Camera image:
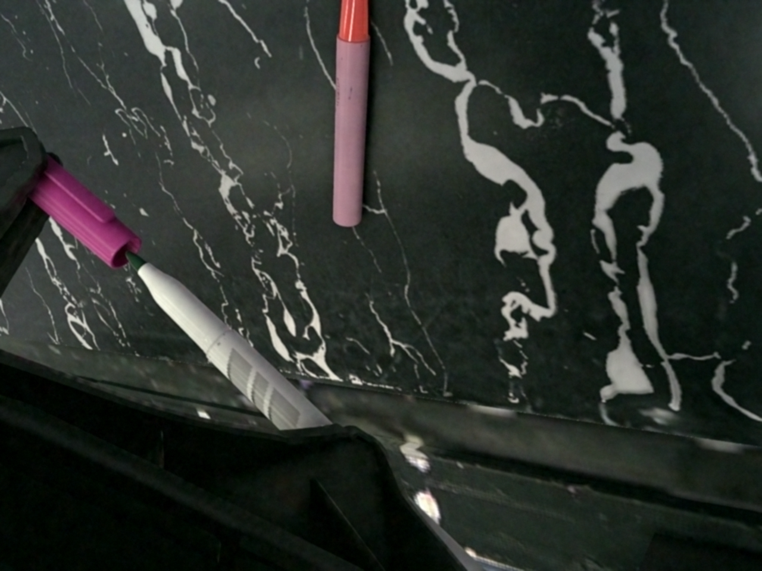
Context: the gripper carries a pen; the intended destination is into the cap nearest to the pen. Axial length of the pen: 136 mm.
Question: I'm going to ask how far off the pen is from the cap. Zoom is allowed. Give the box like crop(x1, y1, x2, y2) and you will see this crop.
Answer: crop(90, 210, 210, 330)
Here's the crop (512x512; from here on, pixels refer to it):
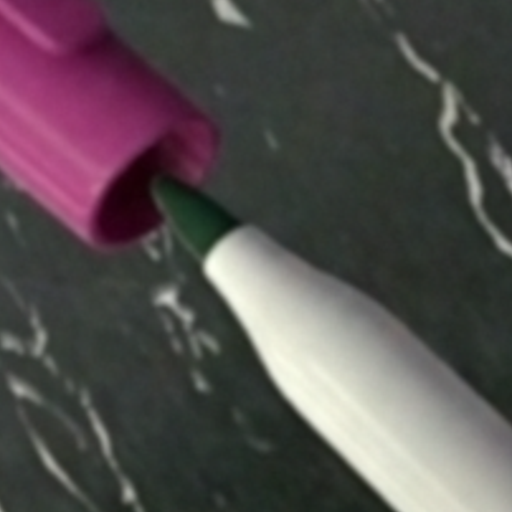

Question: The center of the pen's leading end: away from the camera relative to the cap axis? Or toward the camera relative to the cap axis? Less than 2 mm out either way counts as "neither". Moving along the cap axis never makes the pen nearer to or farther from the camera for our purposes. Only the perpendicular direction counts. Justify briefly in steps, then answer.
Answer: Leading end at (156, 178), cap at (155, 184)
Gap along the axis ≈ 0.2 mm
Pushed straight in, it lands at (154, 175)
Its miss has a component of 7.0 px toward the camera
Scale that way ≈ 7.13 px/mm
Offset = 7.0 / 7.13 = 1.0 mm
Answer: neither

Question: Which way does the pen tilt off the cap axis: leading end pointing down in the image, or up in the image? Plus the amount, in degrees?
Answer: up, 3°
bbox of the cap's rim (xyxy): [97, 125, 212, 242]
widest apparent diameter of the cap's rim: 149 px
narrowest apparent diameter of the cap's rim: 65 px
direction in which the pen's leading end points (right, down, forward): [-0.73, -0.66, 0.17]
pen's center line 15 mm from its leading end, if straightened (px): (329, 326)
